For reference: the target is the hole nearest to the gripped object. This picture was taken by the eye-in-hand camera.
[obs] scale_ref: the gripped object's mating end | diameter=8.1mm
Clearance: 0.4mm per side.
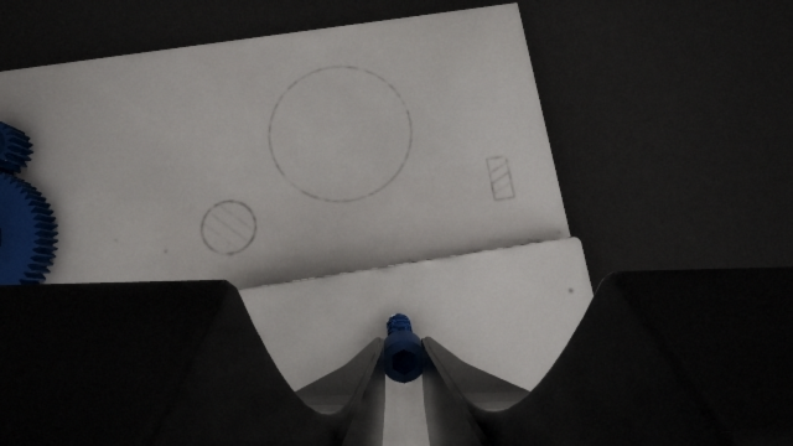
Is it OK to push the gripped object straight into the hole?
No. Tilt the gripped object's tail end 18.3° up in the image, pivoting on its leading end. Move the gripped object 1.1 mm down in the image. Then guide it straight in.
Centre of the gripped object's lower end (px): [398, 324]
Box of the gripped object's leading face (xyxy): [386, 313, 410, 336]
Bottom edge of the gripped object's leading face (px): [398, 336]
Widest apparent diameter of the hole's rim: 25 px
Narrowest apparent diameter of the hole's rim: 24 px
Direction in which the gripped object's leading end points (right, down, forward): [-0.05, -0.14, 0.99]
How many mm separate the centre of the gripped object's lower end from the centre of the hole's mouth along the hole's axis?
Can't tell exactly when looking along the axis: probably 6 to 24 mm. A look from the side would help.
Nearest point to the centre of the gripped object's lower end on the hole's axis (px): [399, 328]
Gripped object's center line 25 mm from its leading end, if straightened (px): [400, 329]
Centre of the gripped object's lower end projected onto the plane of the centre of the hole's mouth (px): [398, 322]
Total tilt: 18.4°
